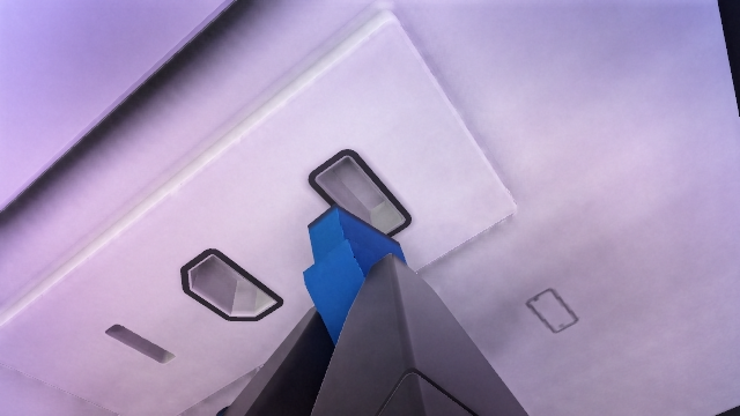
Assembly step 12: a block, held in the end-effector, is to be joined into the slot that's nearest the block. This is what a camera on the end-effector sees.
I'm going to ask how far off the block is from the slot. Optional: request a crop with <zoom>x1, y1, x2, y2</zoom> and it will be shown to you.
<zoom>260, 130, 450, 320</zoom>
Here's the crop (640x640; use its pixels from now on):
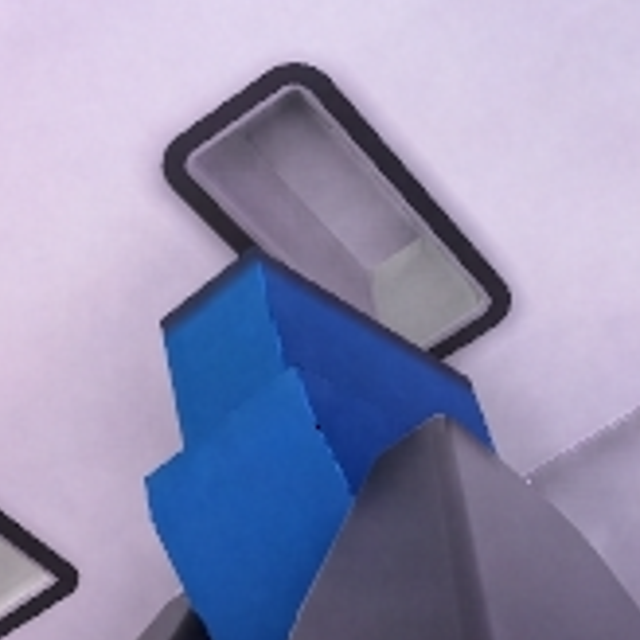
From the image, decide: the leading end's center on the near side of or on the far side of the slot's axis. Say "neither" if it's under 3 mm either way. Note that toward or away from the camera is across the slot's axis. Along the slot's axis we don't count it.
neither
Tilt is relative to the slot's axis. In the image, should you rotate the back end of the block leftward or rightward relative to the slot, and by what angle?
Leftward, 5°
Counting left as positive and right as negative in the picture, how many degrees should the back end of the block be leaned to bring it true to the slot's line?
5°
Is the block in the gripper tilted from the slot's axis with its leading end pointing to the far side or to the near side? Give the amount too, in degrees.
13° to the near side
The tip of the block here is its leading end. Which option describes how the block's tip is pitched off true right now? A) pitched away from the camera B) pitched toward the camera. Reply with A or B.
B
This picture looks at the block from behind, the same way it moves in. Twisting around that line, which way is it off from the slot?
Counterclockwise.
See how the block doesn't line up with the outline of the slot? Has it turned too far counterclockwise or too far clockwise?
counterclockwise
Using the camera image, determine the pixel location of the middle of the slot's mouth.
[345, 237]
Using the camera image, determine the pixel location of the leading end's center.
[324, 351]
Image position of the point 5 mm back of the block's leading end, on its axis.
[344, 424]
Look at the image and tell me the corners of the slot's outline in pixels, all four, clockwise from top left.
[189, 163], [296, 87], [486, 305], [387, 368]
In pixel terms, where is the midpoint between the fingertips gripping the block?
[380, 533]
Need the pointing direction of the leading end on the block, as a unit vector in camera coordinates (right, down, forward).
[-0.23, -0.71, 0.66]
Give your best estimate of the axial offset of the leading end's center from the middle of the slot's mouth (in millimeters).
10.0
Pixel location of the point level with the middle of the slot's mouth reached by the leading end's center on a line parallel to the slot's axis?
[308, 248]
